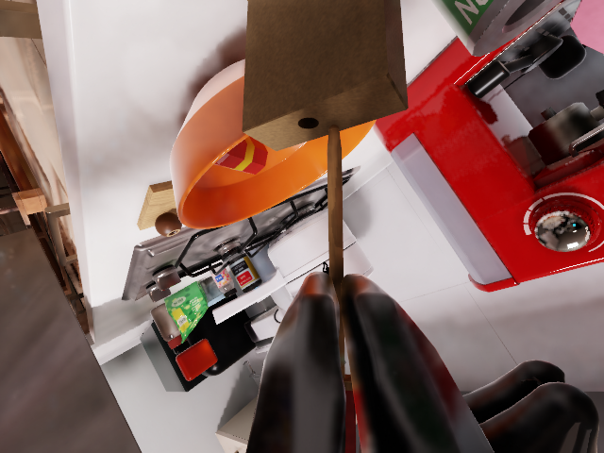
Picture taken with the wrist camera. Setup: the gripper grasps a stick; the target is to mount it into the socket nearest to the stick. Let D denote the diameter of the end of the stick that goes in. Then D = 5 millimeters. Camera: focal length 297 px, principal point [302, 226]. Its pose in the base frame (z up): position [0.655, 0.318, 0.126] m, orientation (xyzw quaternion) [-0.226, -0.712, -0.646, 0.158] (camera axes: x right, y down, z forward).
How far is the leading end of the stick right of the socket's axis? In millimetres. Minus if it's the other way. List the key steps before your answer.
Leading end at [333, 124], socket at [308, 123]
Gap along the axis ≈ 1.1 mm
Pushed straight in, it lands at [333, 121]
Its miss has a component of 25.6 px right
Scale that way ≈ 2.98 px/mm
Offset = 25.6 / 2.98 = 8.6 mm
Final answer: 8.6
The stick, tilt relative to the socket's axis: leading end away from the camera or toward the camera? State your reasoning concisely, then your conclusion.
If it were straight, the stick would be seen about 60° from end-on
It's seen about 76° from end-on
Its rear end leans 76 - 60 = 16° away from the camera, so its leading end points toward the camera
Final answer: toward
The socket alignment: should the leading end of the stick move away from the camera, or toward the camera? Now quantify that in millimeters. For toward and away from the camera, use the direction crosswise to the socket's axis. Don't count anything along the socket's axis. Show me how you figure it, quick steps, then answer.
Leading end at [333, 124], socket at [308, 123]
Gap along the axis ≈ 1.1 mm
Pushed straight in, it lands at [333, 121]
Its miss has a component of 1.0 px toward the camera
Scale that way ≈ 1.6 px/mm
Offset = 1.0 / 1.6 = 0.6 mm
Final answer: away, 0.6 mm
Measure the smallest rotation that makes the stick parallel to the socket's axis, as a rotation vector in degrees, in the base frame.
[14, 0, -8]
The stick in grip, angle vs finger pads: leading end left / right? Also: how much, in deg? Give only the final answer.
0°
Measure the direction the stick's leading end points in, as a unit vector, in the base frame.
[-0.51, -0.15, -0.85]
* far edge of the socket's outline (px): [308, 128]
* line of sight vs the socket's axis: 60°
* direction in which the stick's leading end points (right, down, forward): [-0.02, -1.00, -0.08]
